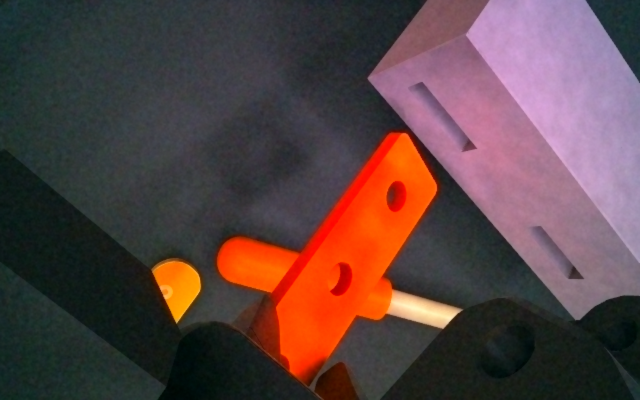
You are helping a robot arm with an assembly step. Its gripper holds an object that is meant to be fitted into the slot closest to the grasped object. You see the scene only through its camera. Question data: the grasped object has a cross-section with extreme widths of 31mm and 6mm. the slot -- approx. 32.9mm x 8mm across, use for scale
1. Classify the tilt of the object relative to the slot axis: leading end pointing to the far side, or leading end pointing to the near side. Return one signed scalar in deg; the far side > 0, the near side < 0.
-1.2
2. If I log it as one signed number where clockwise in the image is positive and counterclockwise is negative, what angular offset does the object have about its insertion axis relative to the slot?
16.7°
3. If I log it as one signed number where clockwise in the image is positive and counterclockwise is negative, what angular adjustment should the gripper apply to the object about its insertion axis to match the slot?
-16.7°
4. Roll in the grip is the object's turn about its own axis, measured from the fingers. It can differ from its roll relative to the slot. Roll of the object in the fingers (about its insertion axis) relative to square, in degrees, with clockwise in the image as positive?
17.5°
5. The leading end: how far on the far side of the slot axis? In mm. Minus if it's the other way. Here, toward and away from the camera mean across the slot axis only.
10.1
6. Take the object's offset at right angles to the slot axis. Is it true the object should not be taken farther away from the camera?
Yes
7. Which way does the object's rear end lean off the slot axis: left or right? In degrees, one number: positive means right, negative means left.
-1.2
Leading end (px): (416, 159)
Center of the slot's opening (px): (442, 118)
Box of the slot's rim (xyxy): [407, 81, 477, 152]
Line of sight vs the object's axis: 58.3°
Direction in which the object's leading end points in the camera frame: [0.56, -0.73, 0.39]
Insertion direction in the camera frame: [0.54, -0.74, 0.41]
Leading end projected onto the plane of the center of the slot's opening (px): (434, 133)
